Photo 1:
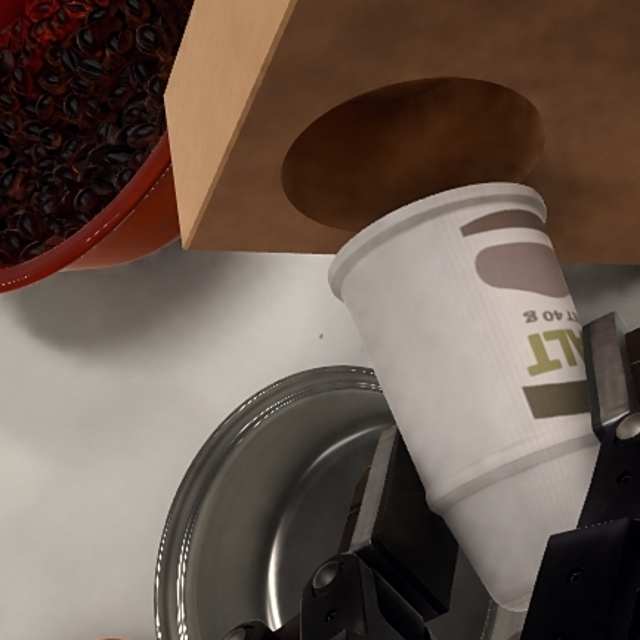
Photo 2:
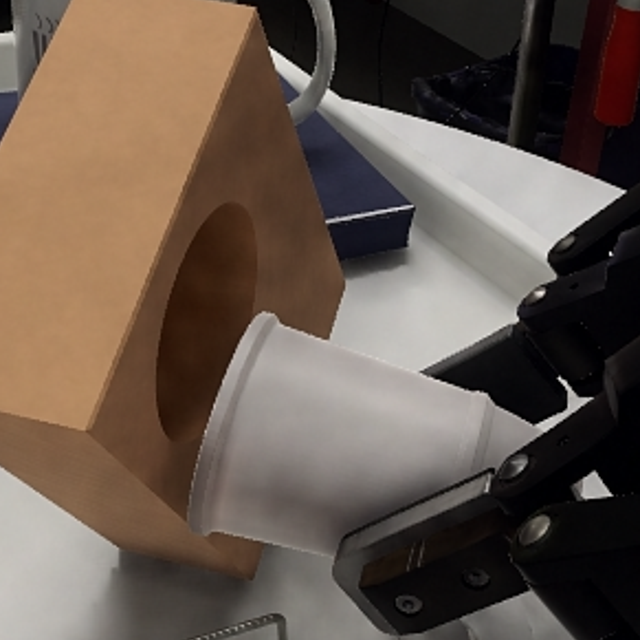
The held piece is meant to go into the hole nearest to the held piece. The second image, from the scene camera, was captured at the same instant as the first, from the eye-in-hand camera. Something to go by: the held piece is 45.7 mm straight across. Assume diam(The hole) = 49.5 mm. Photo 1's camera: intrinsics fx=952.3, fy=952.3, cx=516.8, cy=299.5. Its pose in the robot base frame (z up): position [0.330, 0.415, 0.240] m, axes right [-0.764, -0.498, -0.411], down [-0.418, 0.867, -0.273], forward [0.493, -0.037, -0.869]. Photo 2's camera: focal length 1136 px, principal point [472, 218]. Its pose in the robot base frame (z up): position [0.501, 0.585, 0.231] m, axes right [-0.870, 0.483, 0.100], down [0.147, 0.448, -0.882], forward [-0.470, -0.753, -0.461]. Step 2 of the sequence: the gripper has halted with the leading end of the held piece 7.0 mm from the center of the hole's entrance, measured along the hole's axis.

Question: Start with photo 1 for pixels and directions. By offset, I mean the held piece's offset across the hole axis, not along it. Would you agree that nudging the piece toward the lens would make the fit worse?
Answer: No
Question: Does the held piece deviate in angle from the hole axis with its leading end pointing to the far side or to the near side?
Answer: Near side
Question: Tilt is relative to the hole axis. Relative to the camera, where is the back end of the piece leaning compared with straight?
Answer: Away from the camera
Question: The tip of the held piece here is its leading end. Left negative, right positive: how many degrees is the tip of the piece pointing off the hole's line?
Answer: -7°
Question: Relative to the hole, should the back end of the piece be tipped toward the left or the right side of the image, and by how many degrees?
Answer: Toward the left side, 7 degrees
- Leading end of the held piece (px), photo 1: [437, 242]
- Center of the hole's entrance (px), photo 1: [416, 164]
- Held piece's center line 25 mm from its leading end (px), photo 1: [481, 354]
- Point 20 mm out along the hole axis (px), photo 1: [439, 257]
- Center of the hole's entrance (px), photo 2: [211, 322]
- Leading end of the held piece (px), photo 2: [229, 419]
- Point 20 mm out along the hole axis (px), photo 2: [305, 342]
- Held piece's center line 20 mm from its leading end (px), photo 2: [323, 447]
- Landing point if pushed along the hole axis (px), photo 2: [197, 412]
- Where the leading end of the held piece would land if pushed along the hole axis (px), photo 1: [429, 213]
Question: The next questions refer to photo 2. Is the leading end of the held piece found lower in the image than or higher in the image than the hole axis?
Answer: Lower
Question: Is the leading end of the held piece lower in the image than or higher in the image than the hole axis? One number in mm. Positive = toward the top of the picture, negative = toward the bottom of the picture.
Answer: -18
